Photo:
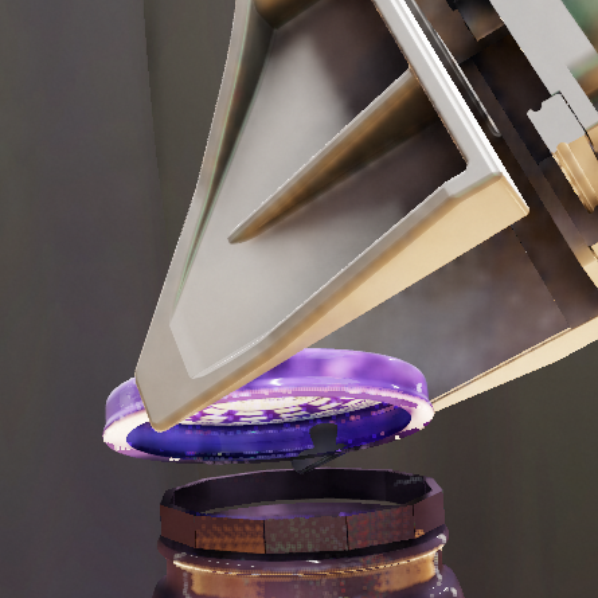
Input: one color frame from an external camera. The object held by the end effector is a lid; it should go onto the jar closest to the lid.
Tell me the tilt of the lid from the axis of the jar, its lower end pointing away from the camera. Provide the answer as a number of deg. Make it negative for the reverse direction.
-19
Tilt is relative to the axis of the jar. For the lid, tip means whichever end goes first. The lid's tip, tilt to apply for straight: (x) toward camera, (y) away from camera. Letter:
y
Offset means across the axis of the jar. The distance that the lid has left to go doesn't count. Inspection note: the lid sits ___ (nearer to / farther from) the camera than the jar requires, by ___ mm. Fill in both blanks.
Nearer to, 15 mm
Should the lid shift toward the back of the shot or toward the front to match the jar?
Toward the back
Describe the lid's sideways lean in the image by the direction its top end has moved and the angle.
Left, 2°
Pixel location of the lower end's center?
(268, 431)
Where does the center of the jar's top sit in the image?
(299, 490)
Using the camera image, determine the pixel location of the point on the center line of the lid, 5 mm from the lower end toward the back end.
(266, 407)
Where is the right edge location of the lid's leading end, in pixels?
(434, 419)
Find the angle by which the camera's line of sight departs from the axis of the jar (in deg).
80 deg
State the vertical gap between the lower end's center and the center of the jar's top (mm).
14 mm
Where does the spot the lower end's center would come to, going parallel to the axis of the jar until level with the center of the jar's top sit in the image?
(272, 504)
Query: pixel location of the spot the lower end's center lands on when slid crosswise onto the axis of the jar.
(295, 421)
